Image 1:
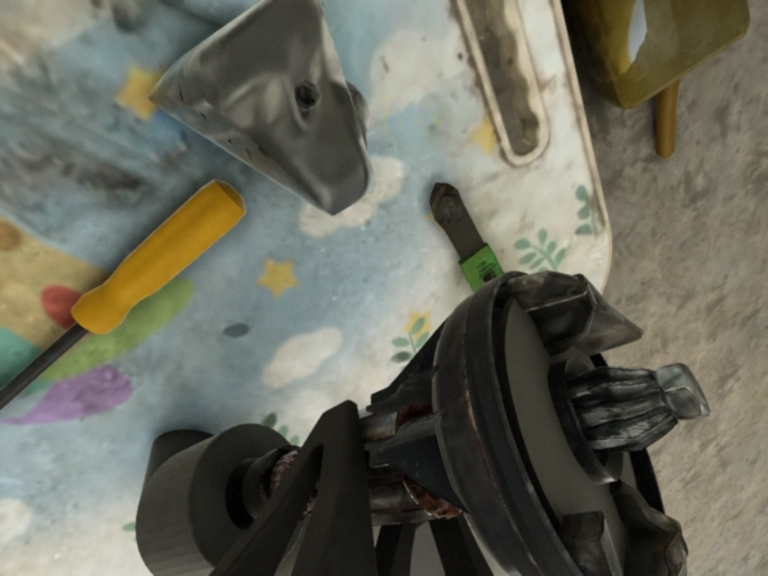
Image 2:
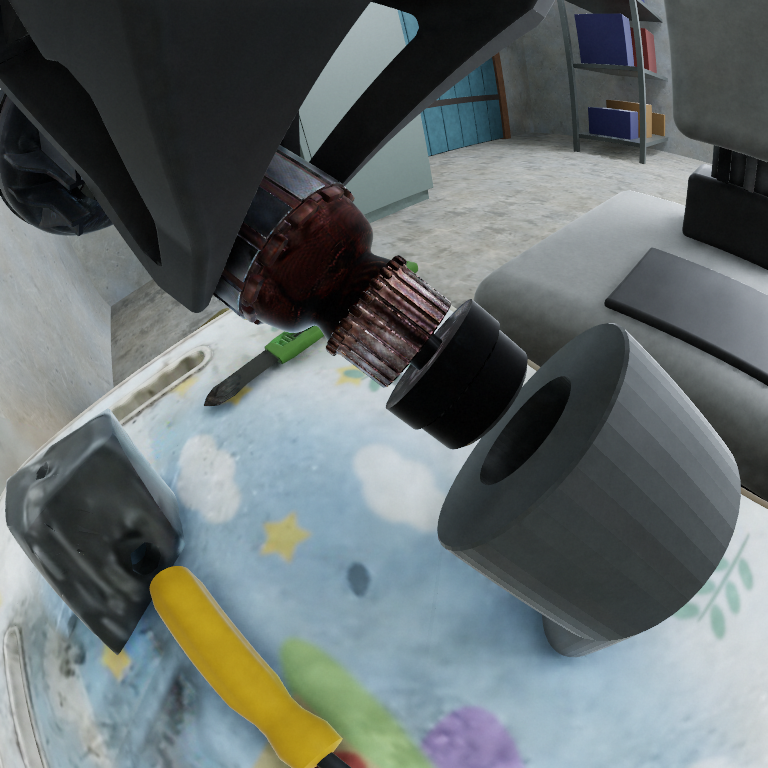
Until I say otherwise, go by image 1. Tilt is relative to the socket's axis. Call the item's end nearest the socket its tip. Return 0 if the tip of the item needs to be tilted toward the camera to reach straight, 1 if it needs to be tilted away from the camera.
0
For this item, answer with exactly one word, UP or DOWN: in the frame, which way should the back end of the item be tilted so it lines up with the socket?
UP
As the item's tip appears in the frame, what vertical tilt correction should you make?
Tip tilted down
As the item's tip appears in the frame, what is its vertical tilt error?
Tip tilted up
